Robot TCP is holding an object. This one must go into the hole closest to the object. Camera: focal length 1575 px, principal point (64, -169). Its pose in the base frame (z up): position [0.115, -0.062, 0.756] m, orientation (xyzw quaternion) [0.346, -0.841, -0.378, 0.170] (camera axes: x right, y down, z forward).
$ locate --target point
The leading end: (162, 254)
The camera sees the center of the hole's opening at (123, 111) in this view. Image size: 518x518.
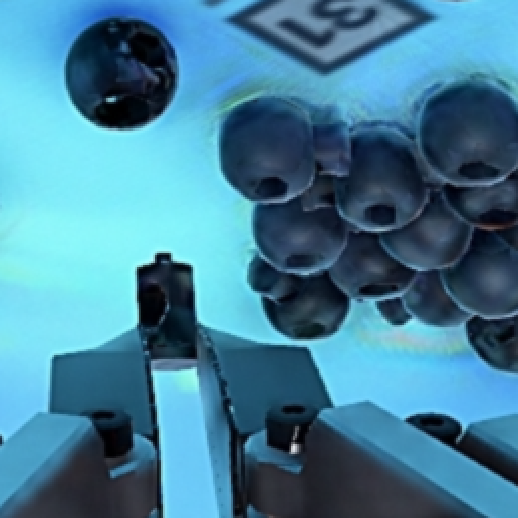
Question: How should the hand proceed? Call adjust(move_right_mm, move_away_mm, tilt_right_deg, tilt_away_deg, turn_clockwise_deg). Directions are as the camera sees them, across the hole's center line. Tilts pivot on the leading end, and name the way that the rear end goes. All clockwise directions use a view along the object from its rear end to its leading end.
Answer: adjust(-4.6, 3.7, 0, -12, 0)
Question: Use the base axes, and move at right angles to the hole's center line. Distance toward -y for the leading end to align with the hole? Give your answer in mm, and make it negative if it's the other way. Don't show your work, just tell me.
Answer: -5.9
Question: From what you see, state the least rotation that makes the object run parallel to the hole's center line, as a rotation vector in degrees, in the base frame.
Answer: [8, 9, 0]
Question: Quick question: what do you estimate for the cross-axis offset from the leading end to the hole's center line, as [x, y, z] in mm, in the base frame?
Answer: [0.2, 5.9, 0.0]
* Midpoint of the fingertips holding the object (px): (167, 336)
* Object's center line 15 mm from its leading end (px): (169, 362)
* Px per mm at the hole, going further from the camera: 3.3
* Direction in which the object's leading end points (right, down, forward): [-0.03, -0.87, 0.49]
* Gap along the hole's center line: 25.9 mm
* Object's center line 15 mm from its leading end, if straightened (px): (169, 356)
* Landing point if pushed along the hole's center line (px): (152, 97)
